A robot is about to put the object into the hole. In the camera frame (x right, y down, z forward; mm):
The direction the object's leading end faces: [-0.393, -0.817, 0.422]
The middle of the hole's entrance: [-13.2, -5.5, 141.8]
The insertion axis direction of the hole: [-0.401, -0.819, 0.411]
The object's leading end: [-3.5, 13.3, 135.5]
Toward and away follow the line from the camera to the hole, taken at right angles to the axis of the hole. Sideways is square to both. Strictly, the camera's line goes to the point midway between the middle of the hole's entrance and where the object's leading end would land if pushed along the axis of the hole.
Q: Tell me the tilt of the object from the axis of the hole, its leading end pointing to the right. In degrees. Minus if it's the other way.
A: 0

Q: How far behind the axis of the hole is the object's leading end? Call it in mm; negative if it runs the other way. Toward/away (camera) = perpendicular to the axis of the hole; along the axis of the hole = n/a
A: +2.9

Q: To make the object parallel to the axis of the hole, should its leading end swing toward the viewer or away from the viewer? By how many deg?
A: Toward, 1°

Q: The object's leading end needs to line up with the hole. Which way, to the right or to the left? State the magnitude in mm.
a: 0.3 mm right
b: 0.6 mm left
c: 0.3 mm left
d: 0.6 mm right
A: b
